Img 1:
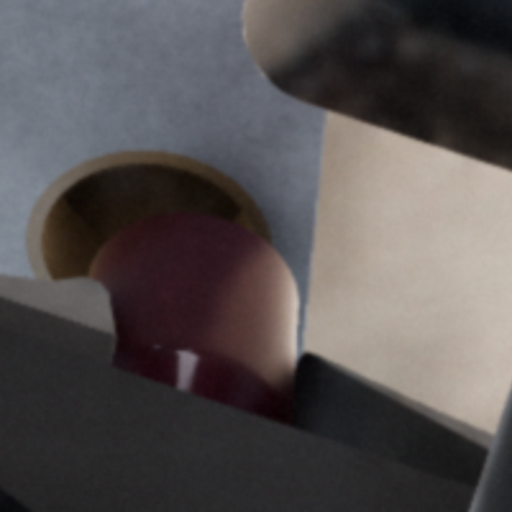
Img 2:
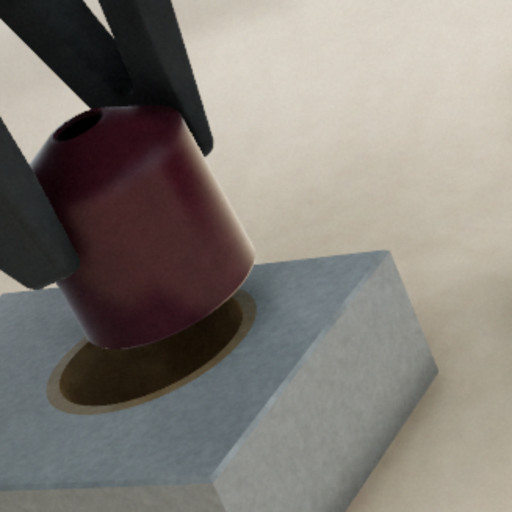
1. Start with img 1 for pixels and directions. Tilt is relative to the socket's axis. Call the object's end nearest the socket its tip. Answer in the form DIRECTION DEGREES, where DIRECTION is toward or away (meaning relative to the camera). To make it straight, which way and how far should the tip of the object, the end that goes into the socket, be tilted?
toward 2
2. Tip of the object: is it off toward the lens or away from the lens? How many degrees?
Away from the lens, 2°
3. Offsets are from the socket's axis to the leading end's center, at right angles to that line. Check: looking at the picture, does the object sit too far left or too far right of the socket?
Too far right
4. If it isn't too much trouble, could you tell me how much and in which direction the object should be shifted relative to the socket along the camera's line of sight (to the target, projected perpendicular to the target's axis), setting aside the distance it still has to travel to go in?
2.7 mm toward the camera
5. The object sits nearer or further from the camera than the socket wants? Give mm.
Further, 2.7 mm.
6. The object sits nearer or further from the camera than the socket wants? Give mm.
Further, 2.7 mm.
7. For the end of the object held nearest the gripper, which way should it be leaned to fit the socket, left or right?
right
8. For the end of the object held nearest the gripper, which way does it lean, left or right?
left
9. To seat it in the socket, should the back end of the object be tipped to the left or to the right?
right
